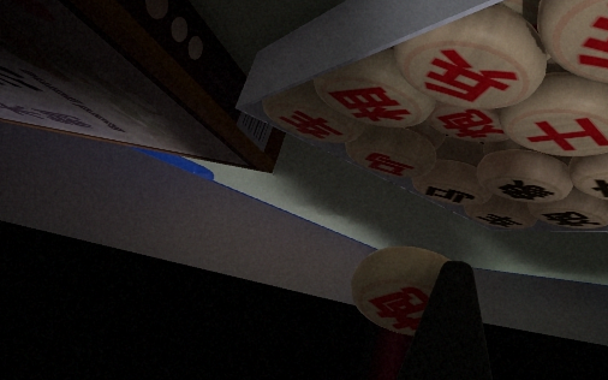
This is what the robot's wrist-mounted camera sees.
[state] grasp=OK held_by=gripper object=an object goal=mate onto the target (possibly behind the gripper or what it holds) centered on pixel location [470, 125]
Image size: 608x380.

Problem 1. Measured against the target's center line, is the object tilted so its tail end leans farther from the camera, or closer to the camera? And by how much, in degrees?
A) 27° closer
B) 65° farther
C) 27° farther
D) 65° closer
A
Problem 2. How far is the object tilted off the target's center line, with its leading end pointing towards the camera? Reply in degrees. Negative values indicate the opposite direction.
-27
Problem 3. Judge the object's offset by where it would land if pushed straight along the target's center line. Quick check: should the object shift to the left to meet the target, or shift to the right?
It should shift to the right.
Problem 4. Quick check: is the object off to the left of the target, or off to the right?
It's off to the left.
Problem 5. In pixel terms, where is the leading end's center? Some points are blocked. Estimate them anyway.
(415, 277)
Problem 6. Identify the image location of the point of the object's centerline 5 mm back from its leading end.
(411, 297)
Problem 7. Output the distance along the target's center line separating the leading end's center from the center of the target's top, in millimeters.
39.0 mm
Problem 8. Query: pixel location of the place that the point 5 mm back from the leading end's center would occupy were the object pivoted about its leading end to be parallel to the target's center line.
(410, 300)
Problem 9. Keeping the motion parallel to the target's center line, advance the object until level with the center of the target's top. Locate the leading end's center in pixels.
(447, 121)
